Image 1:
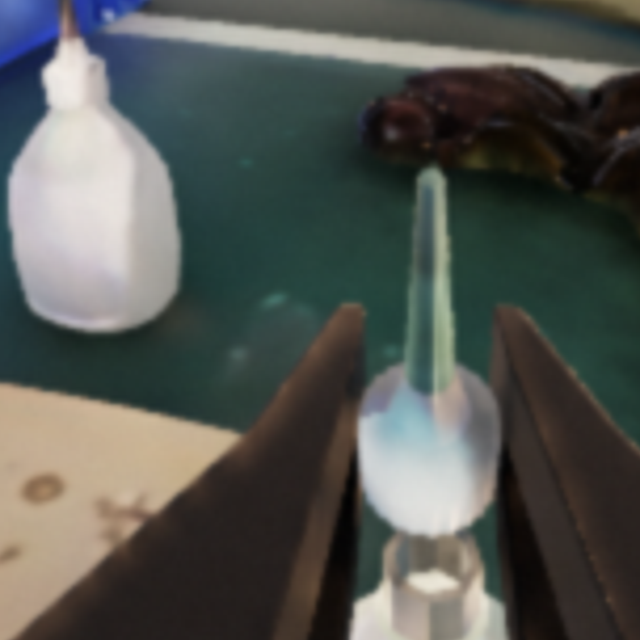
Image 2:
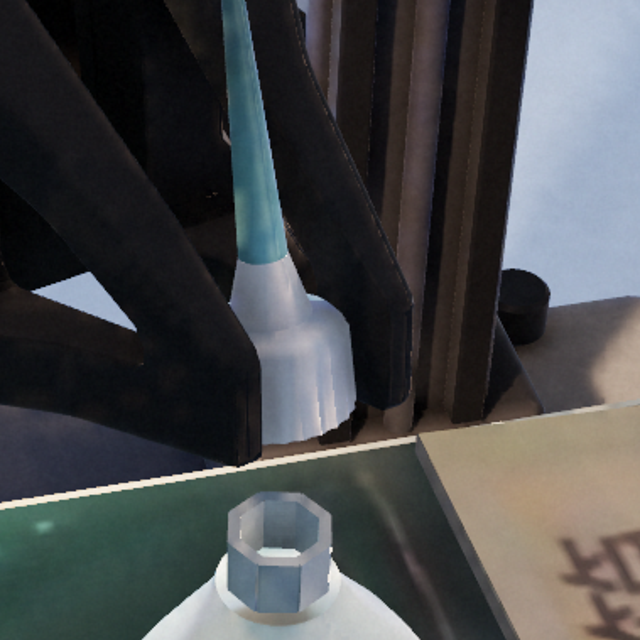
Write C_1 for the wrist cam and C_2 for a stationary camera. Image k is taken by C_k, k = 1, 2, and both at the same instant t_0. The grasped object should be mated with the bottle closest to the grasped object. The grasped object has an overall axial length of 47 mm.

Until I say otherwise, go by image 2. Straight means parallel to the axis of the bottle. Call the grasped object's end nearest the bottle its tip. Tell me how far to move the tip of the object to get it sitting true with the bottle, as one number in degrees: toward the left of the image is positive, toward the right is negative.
8°
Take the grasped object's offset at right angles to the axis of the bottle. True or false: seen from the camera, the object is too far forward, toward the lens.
False
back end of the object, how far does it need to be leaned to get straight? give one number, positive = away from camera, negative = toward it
-14°
